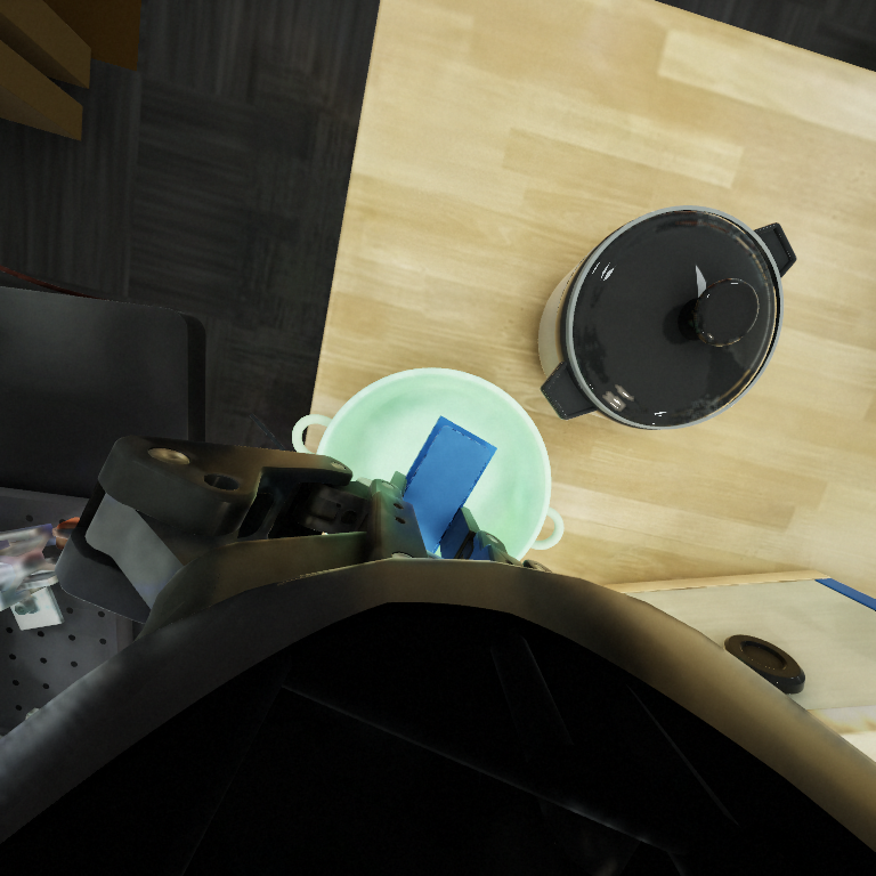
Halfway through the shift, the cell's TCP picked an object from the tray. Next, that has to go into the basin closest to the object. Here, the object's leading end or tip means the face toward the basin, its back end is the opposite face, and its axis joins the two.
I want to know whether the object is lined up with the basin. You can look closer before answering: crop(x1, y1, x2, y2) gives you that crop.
crop(130, 370, 570, 810)
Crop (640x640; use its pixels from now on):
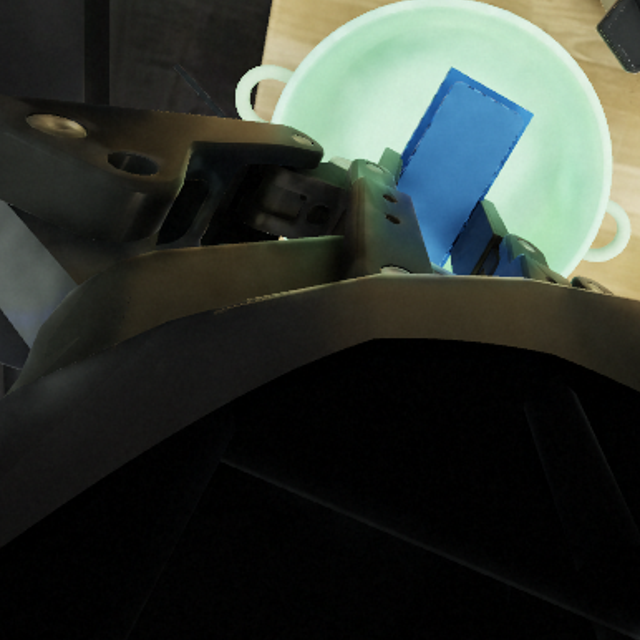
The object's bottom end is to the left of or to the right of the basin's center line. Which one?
Left
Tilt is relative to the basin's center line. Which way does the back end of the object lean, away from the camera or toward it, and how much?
Toward the camera, 3 degrees.
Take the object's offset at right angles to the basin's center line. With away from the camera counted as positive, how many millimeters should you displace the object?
2 mm
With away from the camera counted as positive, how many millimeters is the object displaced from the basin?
-2 mm
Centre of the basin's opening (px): (439, 175)
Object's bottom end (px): (423, 202)
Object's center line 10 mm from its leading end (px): (422, 213)
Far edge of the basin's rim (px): (430, 324)
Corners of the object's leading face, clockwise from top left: (451, 65), (528, 110), (397, 330), (321, 292)
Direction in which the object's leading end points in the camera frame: [-0.04, -0.11, 0.99]
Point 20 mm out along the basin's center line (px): (439, 192)
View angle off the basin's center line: 19°
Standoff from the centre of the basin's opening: 36 mm
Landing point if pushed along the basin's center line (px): (426, 170)
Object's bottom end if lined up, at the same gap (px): (439, 208)
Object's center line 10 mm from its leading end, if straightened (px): (422, 214)
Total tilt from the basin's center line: 3°
